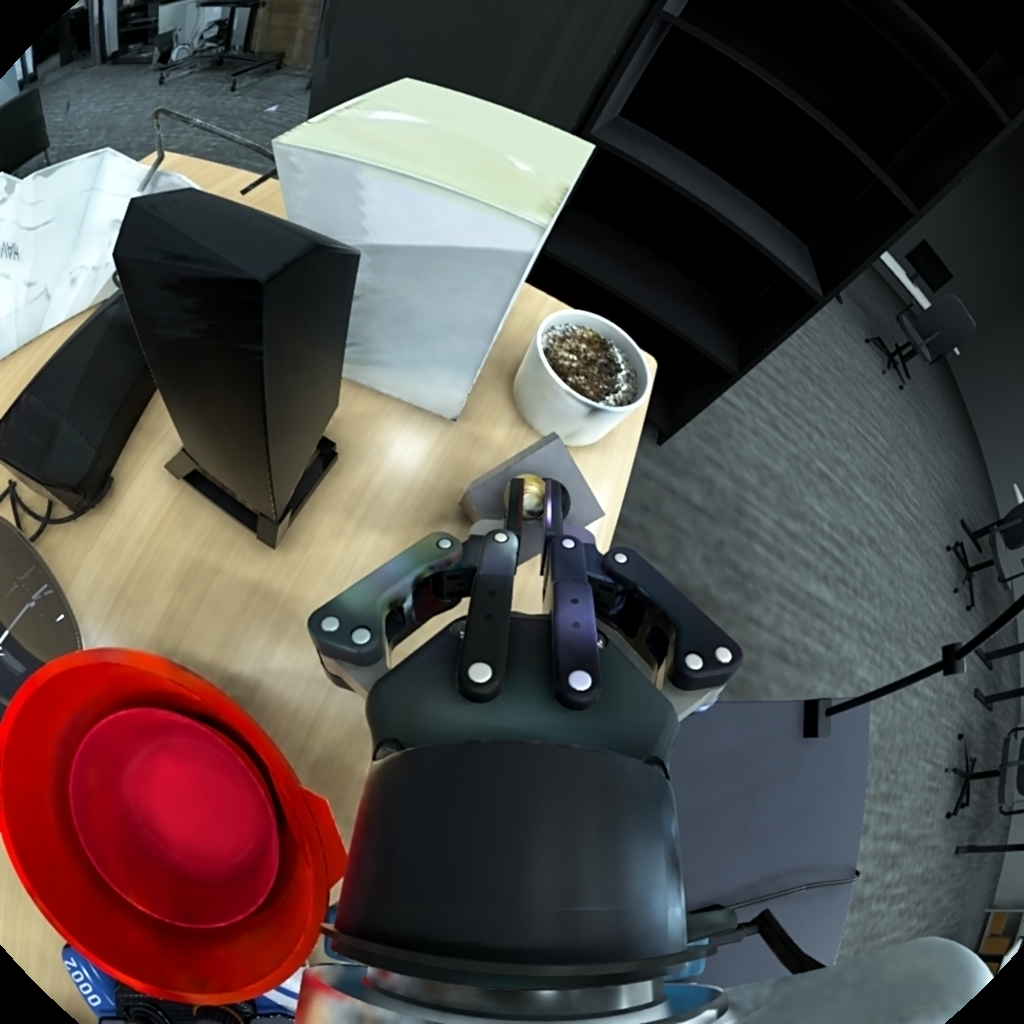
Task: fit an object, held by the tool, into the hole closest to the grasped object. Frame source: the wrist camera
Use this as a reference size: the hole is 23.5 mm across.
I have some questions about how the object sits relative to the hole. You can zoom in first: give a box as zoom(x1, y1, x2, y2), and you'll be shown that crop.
zoom(450, 430, 600, 580)
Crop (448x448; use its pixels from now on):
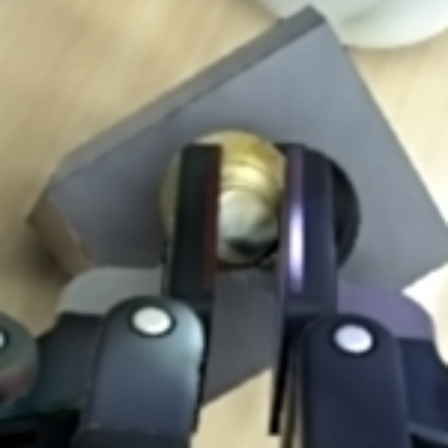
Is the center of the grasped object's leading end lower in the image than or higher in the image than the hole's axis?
higher
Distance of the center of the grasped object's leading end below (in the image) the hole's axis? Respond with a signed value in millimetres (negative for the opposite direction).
-3.2
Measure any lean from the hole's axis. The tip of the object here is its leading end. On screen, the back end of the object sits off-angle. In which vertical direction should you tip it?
Down
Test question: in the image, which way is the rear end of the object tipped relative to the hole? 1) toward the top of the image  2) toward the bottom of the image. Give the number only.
1
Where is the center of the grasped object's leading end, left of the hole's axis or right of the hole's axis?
left
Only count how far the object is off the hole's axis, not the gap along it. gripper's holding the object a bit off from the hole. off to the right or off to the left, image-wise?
to the left
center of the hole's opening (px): [283, 218]
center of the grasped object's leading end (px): [229, 201]
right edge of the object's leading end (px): [299, 201]
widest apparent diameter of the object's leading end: 139 px
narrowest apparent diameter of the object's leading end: 137 px
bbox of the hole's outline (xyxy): [207, 143, 359, 292]
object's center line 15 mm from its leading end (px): [234, 213]
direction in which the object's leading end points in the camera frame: [-0.01, -0.14, 0.99]
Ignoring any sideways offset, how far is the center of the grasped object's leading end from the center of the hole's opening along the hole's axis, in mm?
Unclear from nearly end-on: about 0 to 20 mm. A look from the side would help.
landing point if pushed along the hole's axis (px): [229, 198]
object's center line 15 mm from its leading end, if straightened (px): [231, 223]
